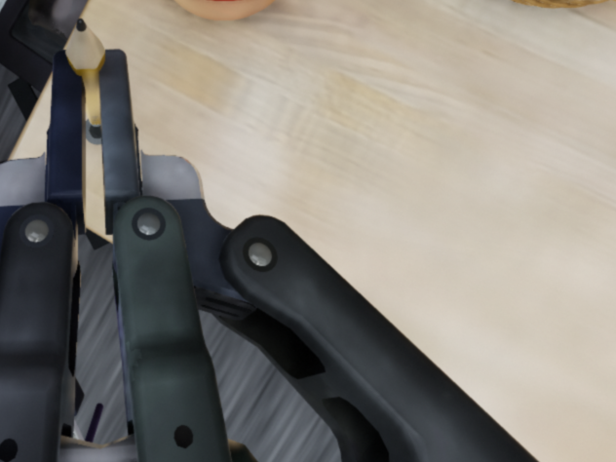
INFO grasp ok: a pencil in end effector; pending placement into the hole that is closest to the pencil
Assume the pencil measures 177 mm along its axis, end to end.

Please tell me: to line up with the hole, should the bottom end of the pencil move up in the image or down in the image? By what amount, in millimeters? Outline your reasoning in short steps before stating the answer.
Leading end at (96, 119), hole at (97, 130)
Gap along the axis ≈ 6.3 mm
Pushed straight in, it lands at (99, 119)
Its miss has a component of 10.9 px up in the image
Scale that way ≈ 1.81 px/mm
Offset = 10.9 / 1.81 = 6.0 mm
So: 6.0 mm down
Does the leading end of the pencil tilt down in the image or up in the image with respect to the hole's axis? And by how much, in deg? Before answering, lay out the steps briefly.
Leading end at (96, 119)
50 mm back along its center line: (94, 109)
If it were straight, that would be at (67, 125)
The difference has a component of 15.6 px up in the image
At about 2.33 px/mm, that's 15.6 / 2.33 = 6.7 mm
Its rear end leans asin(6.7 / 50) = 8° that way, so its leading end points down in the image
So: 8° down
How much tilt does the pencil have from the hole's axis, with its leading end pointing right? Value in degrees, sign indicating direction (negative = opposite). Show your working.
Leading end at (96, 119)
50 mm back along its center line: (94, 109)
If it were straight, that would be at (67, 125)
The difference has a component of 25.8 px right
At about 2.25 px/mm, that's 25.8 / 2.25 = 11.5 mm
Its rear end leans asin(11.5 / 50) = 13° that way, so its leading end points left
So: -13
